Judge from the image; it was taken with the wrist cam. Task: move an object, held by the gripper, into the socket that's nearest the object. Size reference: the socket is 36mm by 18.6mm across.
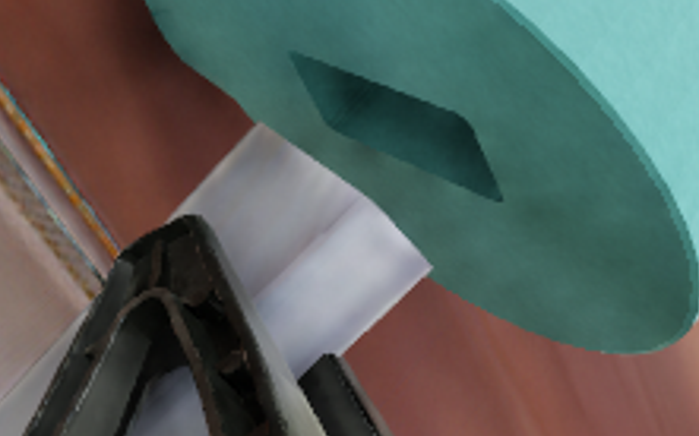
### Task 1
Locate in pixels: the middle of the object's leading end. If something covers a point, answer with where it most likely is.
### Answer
[339, 189]
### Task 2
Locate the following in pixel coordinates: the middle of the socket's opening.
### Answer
[390, 123]
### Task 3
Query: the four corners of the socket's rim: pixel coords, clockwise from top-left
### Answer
[284, 47], [467, 117], [507, 207], [327, 127]
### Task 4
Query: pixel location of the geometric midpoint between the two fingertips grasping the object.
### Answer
[219, 280]
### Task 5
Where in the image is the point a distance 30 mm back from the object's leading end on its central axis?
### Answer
[197, 349]
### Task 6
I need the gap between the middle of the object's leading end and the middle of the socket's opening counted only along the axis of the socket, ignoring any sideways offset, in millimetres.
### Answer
12.0 mm
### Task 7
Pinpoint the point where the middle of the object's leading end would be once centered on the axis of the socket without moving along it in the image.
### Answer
[339, 181]
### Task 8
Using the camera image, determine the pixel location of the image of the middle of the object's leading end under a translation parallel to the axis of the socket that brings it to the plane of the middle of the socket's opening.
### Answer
[390, 132]
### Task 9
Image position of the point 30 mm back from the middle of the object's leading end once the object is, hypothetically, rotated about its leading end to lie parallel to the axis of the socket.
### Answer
[200, 349]
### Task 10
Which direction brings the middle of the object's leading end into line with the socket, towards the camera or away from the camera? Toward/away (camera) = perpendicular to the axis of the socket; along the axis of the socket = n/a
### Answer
towards
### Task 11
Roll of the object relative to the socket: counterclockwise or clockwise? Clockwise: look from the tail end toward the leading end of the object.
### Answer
counterclockwise
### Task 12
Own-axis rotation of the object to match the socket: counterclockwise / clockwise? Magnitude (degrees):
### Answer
clockwise, 9°
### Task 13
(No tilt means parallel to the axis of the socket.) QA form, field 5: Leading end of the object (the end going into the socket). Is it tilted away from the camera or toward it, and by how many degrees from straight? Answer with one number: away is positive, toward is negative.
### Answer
-13°
